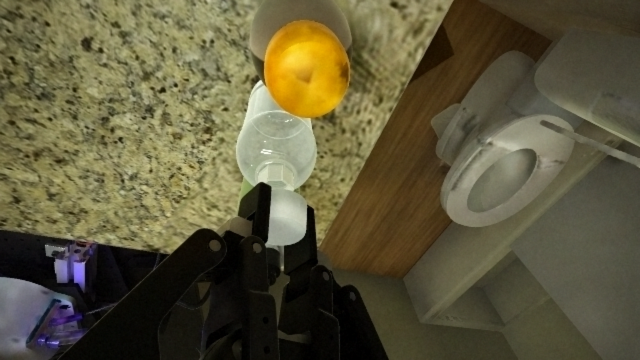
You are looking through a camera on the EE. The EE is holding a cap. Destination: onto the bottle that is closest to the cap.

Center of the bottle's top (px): (275, 193)
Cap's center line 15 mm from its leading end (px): (280, 227)
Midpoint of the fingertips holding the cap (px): (278, 203)
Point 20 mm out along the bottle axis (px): (274, 216)
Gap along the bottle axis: 13 mm
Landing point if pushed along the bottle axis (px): (282, 191)
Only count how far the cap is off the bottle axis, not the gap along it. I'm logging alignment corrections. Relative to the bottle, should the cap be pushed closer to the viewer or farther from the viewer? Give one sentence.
It should be pushed farther from the viewer.
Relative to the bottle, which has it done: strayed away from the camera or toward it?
toward
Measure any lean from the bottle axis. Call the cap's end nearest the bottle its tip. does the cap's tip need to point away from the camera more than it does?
yes
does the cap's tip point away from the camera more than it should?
no
